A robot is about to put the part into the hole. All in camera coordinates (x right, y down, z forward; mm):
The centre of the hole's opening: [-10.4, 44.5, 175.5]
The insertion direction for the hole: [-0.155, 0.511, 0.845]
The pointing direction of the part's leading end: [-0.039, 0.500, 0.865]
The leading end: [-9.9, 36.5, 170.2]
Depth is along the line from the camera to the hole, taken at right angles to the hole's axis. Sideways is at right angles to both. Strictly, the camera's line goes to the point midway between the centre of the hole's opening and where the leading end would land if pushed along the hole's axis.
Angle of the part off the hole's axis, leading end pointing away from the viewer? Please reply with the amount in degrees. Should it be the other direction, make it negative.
3.0
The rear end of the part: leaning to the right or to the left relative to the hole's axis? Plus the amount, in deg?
6.1° left
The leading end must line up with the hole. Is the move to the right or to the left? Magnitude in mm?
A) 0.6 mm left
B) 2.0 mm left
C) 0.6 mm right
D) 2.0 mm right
D
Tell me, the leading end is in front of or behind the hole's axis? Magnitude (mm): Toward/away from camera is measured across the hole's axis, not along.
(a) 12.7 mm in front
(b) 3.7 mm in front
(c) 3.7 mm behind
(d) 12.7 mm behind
c
